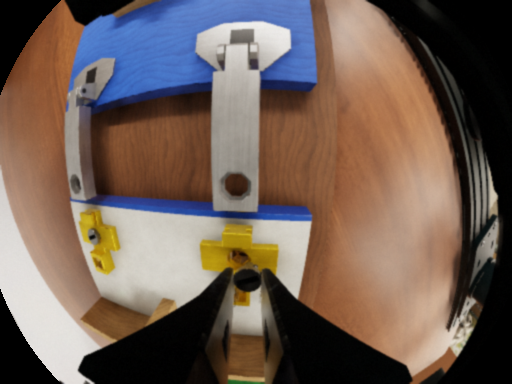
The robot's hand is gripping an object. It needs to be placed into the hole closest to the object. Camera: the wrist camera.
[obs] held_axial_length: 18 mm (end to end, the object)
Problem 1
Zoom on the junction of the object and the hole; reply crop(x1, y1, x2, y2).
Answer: crop(200, 210, 300, 310)
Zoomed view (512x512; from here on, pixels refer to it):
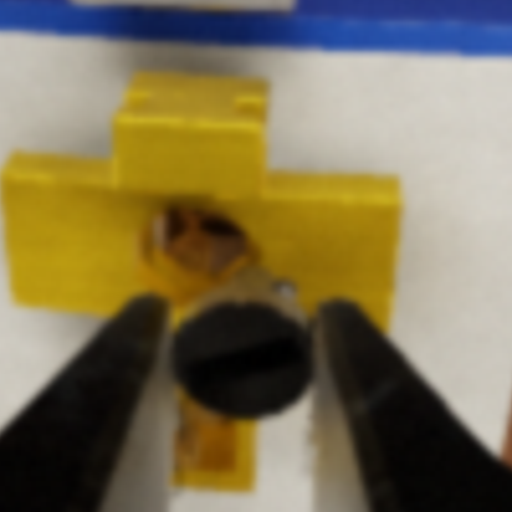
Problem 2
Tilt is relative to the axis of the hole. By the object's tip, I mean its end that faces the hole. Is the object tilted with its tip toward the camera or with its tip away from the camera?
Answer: It's tilted 9° with its tip away from the camera.
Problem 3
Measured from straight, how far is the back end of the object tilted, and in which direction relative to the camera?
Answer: 9°, toward the camera
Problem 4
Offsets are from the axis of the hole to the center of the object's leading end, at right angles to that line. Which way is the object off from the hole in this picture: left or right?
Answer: right
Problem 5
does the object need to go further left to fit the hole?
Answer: yes
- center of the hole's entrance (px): [195, 261]
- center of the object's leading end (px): [254, 283]
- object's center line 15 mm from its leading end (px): [245, 347]
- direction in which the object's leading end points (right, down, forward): [0.03, -0.08, 1.00]
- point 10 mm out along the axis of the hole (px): [183, 310]
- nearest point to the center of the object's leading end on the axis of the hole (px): [191, 277]
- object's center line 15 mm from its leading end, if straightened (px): [242, 364]
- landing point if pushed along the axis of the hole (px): [256, 266]
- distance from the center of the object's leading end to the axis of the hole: 7.3 mm
